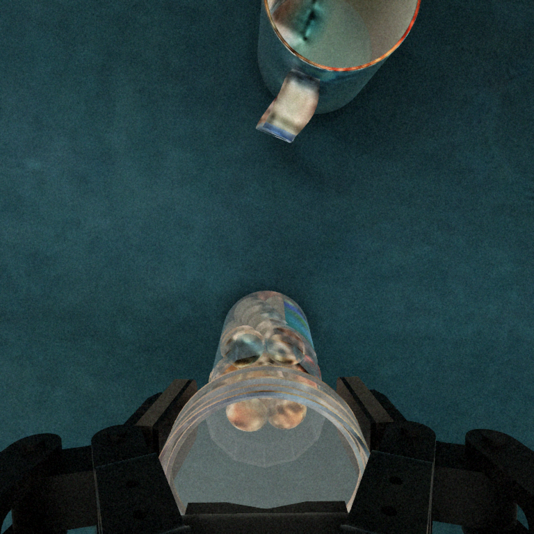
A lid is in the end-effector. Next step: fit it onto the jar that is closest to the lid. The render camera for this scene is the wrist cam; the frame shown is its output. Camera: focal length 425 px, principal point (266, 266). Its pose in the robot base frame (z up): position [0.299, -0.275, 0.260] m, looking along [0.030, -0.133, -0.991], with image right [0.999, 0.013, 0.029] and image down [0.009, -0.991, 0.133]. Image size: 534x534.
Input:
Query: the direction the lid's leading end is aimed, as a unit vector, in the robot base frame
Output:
[0.01, -0.03, -1.00]

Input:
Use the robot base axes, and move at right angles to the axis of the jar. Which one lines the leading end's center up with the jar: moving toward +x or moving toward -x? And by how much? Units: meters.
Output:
0.001 m +x
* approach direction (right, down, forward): [-0.03, -0.13, 0.99]
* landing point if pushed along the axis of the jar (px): (262, 388)
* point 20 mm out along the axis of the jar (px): (267, 436)
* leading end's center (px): (266, 460)

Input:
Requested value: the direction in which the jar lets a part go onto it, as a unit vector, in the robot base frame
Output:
[0.00, 0.00, -1.00]
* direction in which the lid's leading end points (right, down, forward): [-0.02, -0.10, 0.99]

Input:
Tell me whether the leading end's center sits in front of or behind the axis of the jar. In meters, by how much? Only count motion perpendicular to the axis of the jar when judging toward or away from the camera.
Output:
0.009 m in front

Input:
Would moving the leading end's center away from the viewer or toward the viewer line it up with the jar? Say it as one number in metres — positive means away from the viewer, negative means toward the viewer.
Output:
0.009
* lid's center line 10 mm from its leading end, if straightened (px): (267, 483)

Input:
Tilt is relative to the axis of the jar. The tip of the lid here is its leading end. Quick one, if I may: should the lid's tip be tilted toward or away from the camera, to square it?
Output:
Toward

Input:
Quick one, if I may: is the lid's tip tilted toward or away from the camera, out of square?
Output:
Away
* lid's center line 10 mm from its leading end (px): (267, 482)

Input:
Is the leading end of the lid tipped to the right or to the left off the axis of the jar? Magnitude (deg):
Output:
0.4° right
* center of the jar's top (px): (265, 409)
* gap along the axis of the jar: 0.048 m
